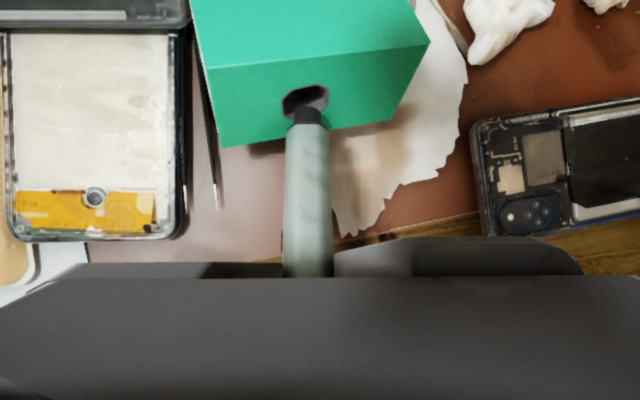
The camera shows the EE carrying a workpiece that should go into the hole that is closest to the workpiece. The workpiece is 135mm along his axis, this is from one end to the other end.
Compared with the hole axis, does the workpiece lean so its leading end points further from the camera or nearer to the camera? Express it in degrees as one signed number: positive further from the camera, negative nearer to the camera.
9
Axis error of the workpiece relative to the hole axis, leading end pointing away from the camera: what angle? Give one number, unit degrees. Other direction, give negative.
9
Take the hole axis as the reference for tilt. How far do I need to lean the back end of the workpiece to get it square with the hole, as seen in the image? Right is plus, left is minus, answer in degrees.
14°
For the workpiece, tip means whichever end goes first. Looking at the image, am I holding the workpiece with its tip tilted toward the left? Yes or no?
No
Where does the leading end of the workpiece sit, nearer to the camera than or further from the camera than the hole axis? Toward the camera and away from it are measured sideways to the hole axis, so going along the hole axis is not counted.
further
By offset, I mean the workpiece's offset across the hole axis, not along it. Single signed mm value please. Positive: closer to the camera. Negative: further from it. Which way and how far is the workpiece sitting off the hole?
-6
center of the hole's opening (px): [305, 103]
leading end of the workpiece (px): [307, 114]
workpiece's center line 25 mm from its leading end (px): [307, 164]
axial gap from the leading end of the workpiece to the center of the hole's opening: 1 mm
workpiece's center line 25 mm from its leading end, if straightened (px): [325, 165]
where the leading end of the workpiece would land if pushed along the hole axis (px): [306, 111]
